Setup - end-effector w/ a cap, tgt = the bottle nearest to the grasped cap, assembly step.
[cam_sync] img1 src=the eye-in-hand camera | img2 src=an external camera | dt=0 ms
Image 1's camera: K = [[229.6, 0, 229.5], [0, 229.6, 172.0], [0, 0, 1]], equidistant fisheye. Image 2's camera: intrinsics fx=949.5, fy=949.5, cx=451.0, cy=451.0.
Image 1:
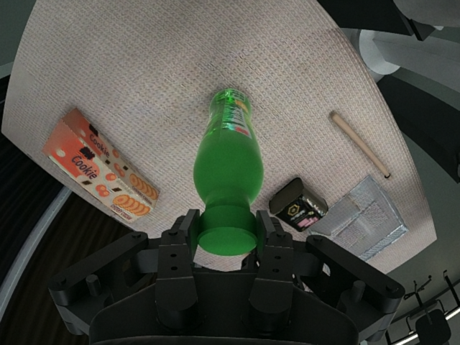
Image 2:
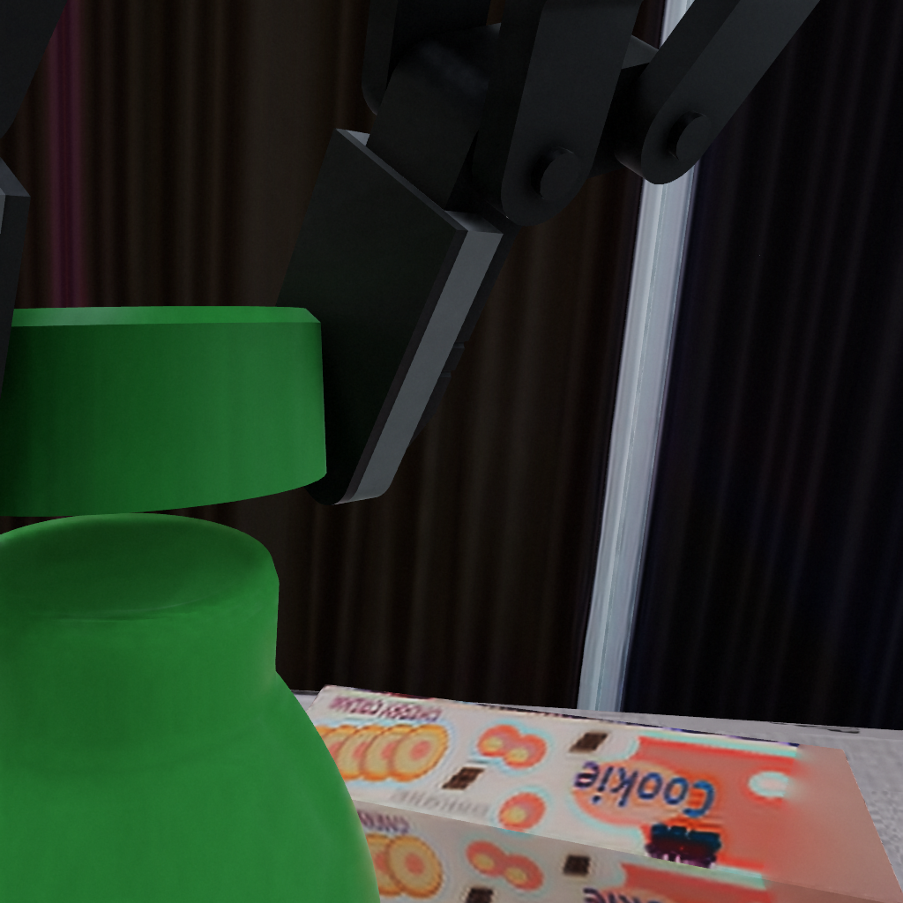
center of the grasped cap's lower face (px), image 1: x=227, y=222
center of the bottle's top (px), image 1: x=227, y=215
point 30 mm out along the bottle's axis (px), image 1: x=226, y=247
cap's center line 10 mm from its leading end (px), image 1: x=227, y=234
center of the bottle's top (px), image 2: x=124, y=560
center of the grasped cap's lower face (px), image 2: x=135, y=479
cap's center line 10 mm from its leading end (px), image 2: x=129, y=384
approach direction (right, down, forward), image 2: [-0.10, 0.96, 0.25]
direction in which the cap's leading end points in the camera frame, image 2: [0.02, 0.99, 0.13]
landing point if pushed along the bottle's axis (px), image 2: x=134, y=570
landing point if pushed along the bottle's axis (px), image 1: x=228, y=212

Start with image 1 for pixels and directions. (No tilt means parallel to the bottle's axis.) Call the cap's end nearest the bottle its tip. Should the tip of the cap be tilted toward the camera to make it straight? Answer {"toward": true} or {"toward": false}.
{"toward": false}

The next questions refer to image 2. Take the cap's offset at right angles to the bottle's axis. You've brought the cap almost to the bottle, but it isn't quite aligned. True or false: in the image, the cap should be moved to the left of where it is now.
True

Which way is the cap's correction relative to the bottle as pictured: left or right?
Left
